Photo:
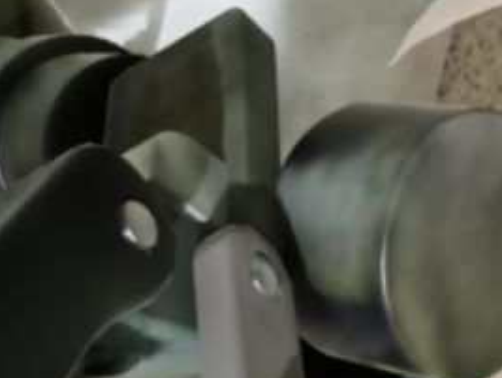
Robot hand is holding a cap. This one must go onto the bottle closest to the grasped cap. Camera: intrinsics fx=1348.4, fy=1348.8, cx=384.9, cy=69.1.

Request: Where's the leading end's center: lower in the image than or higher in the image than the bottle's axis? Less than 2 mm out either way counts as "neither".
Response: Lower
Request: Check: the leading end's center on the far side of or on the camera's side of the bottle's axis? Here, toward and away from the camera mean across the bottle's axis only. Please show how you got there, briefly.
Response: Leading end at (356, 227), bottle at (132, 146)
Gap along the axis ≈ 34.4 mm
Pushed straight on, it lands at (215, 201)
Its miss has a component of 91.0 px away from the camera
Scale that way ≈ 6.6 px/mm
Offset = 91.0 / 6.6 = 13.8 mm
Answer: Far side
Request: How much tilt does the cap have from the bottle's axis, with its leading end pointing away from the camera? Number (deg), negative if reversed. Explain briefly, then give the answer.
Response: If it were straight, the cap would be seen about 35° from end-on
It's seen about 46° from end-on
Its tail end leans 46 - 35 = 11° away from the camera, so its leading end points towards the camera
Answer: -11
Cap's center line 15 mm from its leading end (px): (452, 242)
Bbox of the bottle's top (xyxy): [43, 53, 214, 239]
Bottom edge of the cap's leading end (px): (336, 354)
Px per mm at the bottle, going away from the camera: 6.9
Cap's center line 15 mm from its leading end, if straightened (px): (433, 241)
